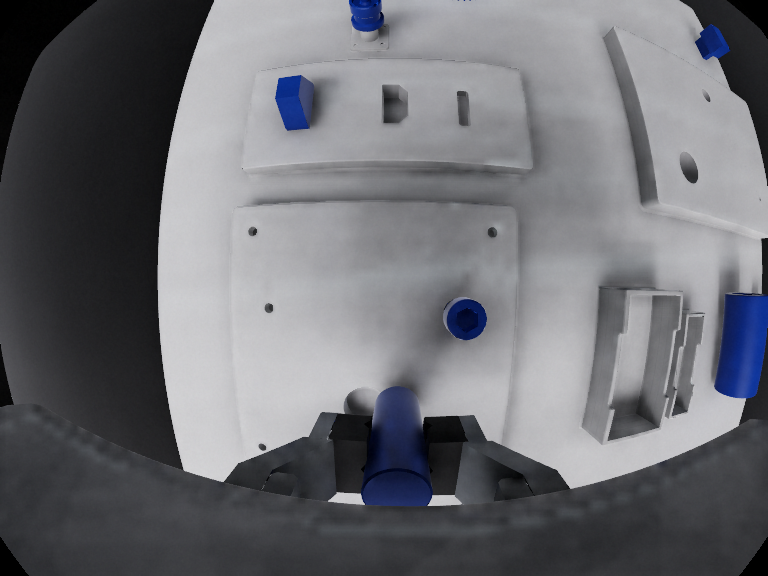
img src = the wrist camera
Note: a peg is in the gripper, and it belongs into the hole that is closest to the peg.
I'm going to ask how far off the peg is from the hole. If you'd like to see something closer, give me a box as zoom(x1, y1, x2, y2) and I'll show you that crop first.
zoom(330, 320, 520, 510)
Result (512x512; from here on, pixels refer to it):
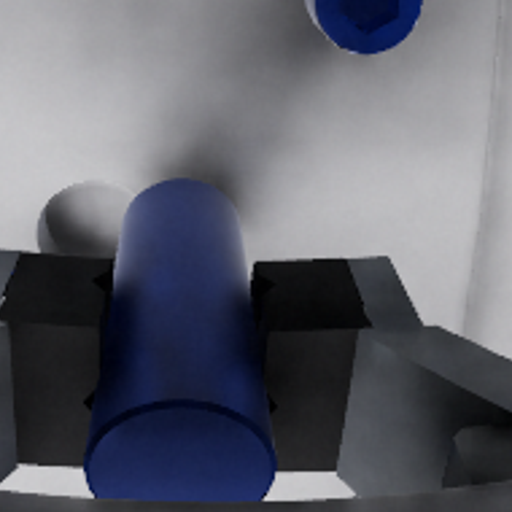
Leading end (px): [181, 231]
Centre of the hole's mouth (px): [97, 237]
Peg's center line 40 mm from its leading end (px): [180, 412]
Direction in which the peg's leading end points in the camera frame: [0.04, -0.08, 1.00]
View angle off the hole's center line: 24.9°
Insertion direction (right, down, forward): [0.05, -0.04, 1.00]
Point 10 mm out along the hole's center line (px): [89, 268]
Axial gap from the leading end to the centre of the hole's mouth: 4.7 mm
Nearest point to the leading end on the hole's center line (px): [93, 251]
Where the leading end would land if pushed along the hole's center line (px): [181, 218]
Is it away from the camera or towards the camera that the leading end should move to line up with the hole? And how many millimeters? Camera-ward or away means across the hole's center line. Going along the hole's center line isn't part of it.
Away, 4.8 mm
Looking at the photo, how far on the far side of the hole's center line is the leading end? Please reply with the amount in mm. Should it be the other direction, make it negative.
-4.8
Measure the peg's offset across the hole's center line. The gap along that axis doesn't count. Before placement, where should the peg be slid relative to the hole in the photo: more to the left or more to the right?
It should be slid more to the left.
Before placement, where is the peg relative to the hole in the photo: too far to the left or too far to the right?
It's too far to the right.
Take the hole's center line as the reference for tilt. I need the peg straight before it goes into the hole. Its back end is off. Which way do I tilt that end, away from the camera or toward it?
Toward the camera.
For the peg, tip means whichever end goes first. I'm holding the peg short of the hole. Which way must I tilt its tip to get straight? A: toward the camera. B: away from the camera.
B
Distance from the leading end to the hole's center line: 12.3 mm
